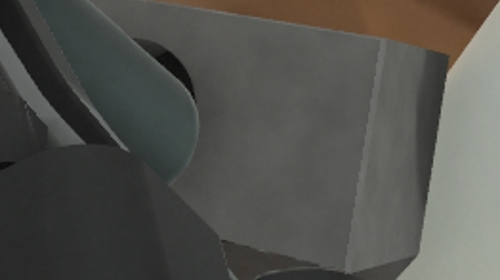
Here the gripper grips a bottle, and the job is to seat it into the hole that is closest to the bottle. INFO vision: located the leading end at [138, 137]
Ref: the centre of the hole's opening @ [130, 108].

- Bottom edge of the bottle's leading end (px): [126, 204]
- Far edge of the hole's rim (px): [68, 106]
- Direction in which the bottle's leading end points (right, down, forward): [0.52, 0.45, 0.73]
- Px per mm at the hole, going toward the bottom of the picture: 5.6
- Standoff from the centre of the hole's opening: 13.3 mm
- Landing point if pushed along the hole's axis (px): [168, 137]
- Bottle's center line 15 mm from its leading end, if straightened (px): [100, 136]
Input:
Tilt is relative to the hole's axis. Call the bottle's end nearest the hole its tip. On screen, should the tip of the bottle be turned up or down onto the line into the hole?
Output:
up
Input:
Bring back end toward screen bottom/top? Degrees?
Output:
Toward screen bottom, 19°
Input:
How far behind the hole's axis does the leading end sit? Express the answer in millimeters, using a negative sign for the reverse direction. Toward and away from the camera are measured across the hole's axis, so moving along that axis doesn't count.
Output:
-7.4
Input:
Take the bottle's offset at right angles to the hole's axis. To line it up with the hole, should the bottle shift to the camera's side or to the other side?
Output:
the other side
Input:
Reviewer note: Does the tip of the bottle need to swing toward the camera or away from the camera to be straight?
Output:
The tip needs to swing 4° away from the camera.
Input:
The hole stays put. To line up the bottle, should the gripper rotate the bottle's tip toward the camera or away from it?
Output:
Rotate the tip 4° away from the camera.
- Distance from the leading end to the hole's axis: 9.0 mm
